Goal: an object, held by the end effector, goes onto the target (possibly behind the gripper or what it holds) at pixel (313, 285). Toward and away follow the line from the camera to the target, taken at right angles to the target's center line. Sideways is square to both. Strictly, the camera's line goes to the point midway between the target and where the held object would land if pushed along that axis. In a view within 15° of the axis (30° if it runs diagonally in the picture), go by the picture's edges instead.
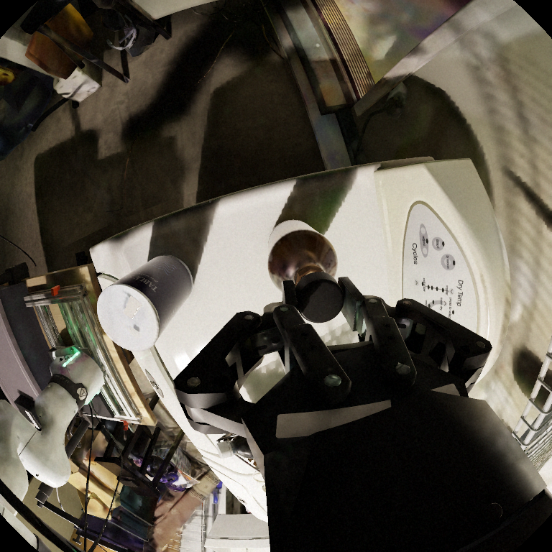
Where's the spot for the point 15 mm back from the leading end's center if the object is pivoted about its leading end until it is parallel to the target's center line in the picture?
(321, 302)

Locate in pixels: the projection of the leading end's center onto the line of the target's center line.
(318, 296)

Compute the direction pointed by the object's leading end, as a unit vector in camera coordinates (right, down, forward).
[-0.03, -0.33, 0.94]

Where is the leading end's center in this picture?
(317, 293)

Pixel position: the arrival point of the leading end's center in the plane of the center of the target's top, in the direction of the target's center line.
(311, 282)

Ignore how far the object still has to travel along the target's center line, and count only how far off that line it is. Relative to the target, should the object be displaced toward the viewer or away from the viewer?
Away from the viewer

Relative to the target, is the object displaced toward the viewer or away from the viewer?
Toward the viewer
